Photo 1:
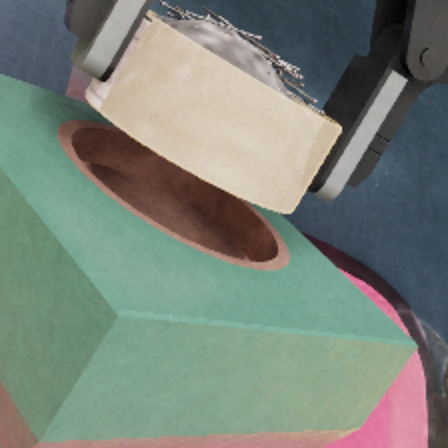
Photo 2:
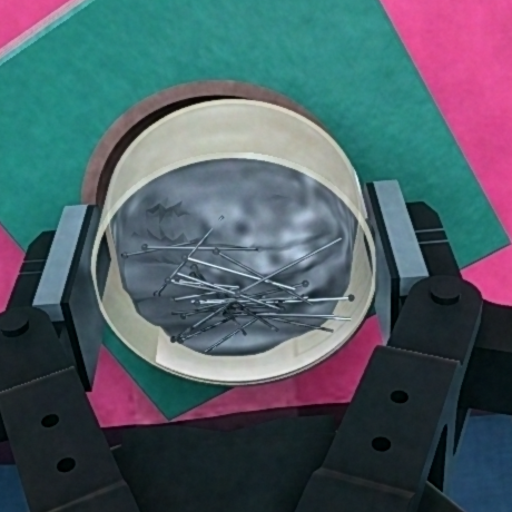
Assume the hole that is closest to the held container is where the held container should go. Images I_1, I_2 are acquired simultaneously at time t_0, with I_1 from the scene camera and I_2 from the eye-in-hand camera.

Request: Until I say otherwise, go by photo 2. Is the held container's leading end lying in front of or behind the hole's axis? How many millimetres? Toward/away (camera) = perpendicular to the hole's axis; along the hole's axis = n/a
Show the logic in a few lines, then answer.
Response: Photo 2: leading end at [234, 216], hole at [218, 214]
Photo 1: leading end at [191, 153], hole at [179, 192]
Let g be the gap along the axis, d the offset away from photo 2's camera, and s the offset to the right in photo 2
s ≈ 3.7 mm
In photo 2 it looks 0.3 mm out along the axis: 0.43 g + 0.9 d - 0.02 s = 0.3
In photo 1 it looks 9.9 mm out along the axis: 0.96 g + 0.28 d - 0.06 s = 9.9
Solving: g = 12.1 mm, d = -5.4 mm
Answer: 5.4 mm in front

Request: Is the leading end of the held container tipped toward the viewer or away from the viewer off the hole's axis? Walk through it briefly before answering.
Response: If it were straight, the held container would be seen about 25° from end-on
It's seen about 32° from end-on
Its tail end leans 32 - 25 = 7° away from the viewer, so its leading end points toward the viewer
Answer: toward
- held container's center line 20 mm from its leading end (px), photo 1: [232, 84]
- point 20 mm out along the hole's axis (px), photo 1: [219, 128]
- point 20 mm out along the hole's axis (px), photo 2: [217, 252]
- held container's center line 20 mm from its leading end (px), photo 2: [234, 267]
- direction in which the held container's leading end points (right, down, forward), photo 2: [0.00, -0.56, 0.83]
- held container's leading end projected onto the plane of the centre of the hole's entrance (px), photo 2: [234, 195]
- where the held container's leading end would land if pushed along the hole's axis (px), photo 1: [167, 193]
